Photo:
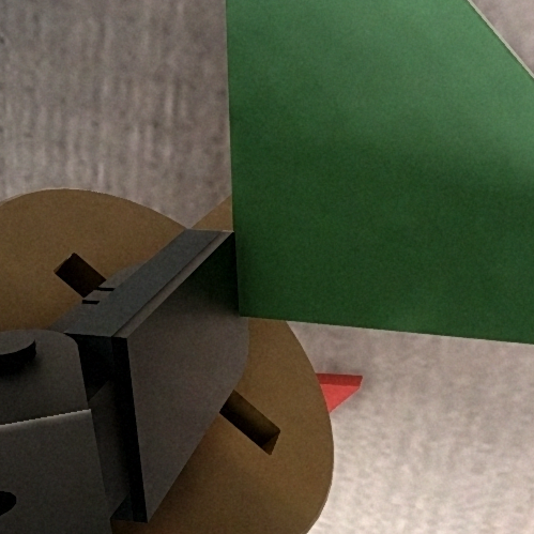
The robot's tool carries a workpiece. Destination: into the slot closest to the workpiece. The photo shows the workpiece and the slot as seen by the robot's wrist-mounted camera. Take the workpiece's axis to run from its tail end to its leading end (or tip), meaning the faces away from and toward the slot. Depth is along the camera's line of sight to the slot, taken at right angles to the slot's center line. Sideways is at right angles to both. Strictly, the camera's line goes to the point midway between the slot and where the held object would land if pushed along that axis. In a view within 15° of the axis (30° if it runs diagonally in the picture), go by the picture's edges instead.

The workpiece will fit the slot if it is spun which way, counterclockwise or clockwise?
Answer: counterclockwise
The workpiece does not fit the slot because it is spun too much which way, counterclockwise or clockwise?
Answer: clockwise
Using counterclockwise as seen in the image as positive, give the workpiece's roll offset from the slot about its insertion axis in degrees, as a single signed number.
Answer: -4
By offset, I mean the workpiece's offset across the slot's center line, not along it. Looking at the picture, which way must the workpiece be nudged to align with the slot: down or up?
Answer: Up
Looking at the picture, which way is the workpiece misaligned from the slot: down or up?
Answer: Down
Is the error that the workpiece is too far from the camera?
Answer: No
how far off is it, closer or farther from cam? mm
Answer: closer, 3.6 mm
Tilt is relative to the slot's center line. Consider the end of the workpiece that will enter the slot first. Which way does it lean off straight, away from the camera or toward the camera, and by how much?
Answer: Toward the camera, 3°
